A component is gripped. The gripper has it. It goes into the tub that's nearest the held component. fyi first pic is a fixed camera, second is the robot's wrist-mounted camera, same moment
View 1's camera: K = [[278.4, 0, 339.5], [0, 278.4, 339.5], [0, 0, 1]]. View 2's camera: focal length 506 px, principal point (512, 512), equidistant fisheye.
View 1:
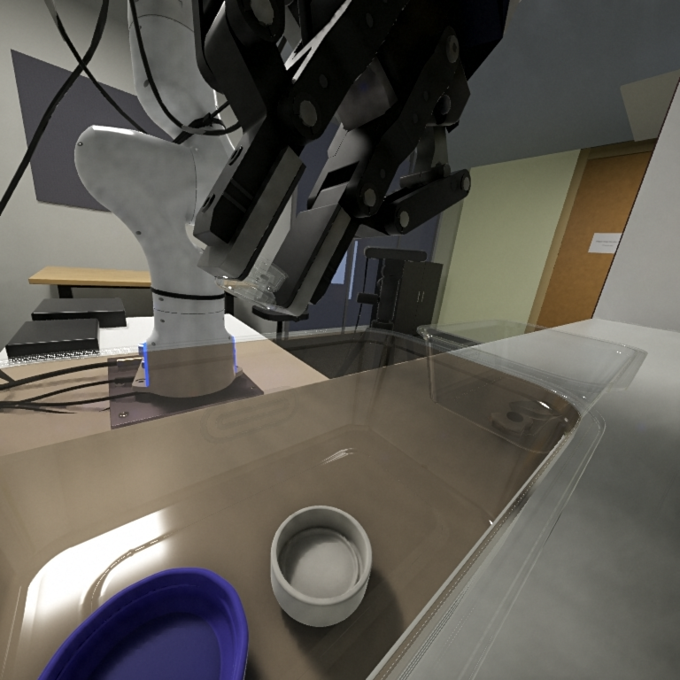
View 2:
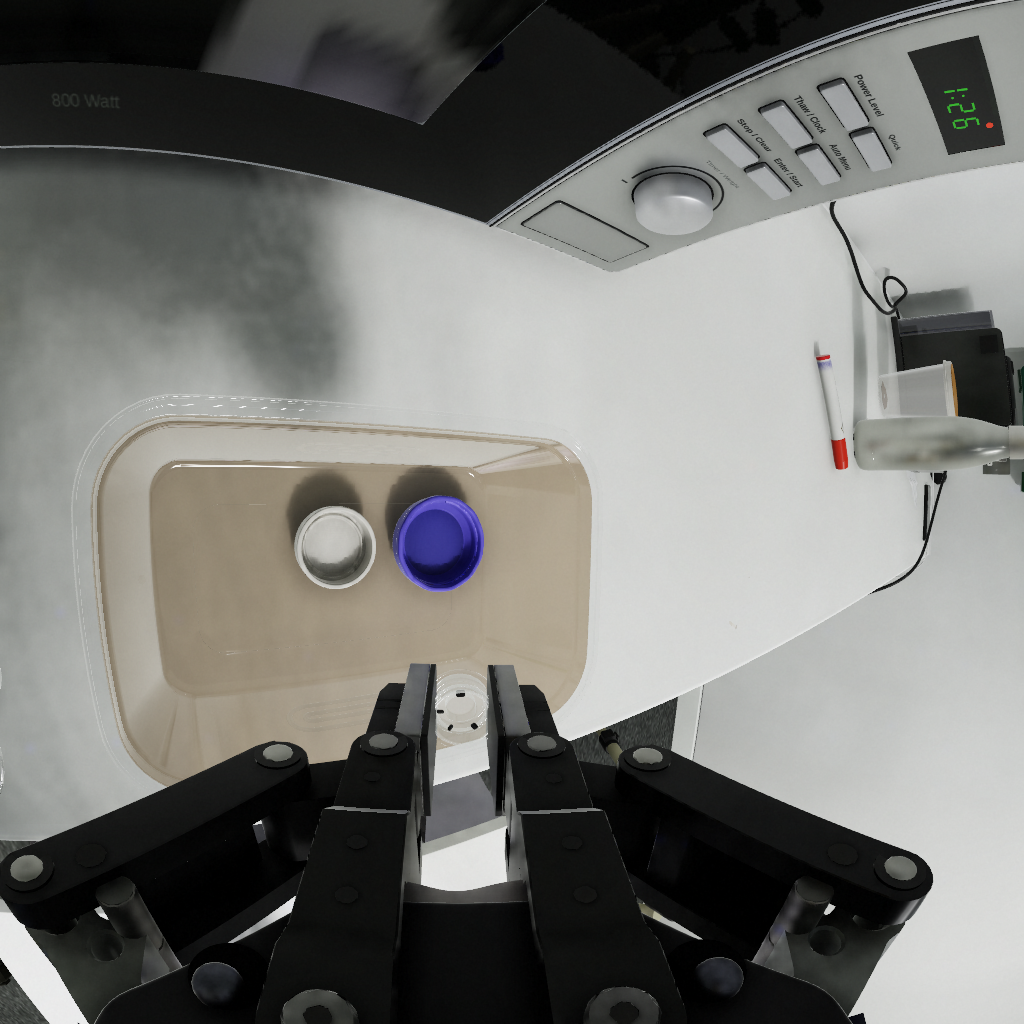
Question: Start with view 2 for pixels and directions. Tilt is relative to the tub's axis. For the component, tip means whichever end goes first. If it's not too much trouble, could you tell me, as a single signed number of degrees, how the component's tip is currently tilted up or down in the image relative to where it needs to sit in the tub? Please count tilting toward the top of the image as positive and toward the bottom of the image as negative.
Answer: +2°
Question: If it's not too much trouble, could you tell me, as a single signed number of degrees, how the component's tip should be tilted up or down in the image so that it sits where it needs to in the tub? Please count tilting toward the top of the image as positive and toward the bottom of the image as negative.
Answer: -2°
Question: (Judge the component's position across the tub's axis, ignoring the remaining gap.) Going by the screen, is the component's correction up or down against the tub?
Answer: The correction is up on the screen.
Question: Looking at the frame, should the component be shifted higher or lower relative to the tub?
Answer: Higher
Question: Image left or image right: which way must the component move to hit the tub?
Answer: Image left
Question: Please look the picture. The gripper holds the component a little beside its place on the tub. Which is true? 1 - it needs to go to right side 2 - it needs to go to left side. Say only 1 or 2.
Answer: 2
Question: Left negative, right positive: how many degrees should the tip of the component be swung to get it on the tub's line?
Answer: -26°
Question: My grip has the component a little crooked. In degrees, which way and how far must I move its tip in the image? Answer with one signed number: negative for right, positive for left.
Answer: 26°
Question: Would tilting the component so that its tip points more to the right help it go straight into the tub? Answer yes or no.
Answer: no
